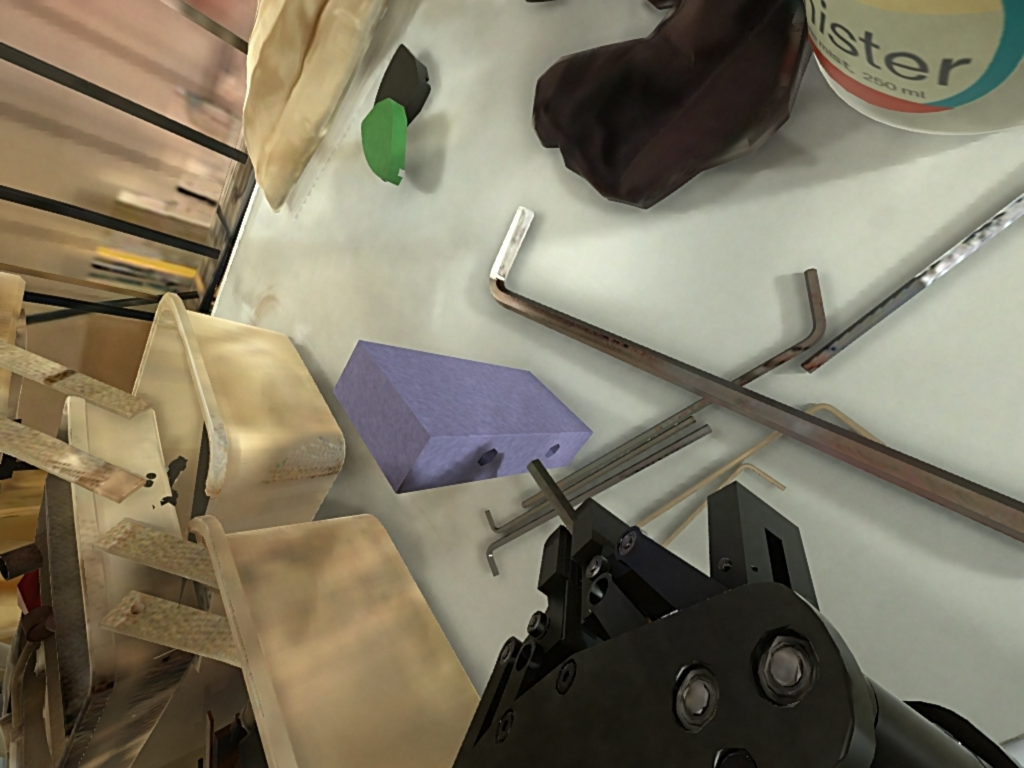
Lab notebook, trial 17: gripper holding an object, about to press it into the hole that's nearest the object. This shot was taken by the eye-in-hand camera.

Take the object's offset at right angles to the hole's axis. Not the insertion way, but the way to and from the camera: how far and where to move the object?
4.4 mm farther from the camera
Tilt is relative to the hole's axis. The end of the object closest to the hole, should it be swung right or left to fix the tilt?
It should be swung left.
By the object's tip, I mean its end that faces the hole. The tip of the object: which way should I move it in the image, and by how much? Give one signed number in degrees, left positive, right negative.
6°
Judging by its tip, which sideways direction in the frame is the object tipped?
Right
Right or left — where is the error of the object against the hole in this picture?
Right
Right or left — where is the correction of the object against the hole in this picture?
Left
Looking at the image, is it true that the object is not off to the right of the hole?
No
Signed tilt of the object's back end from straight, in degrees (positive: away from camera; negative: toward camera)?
-4°
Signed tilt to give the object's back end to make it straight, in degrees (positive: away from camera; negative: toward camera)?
+4°
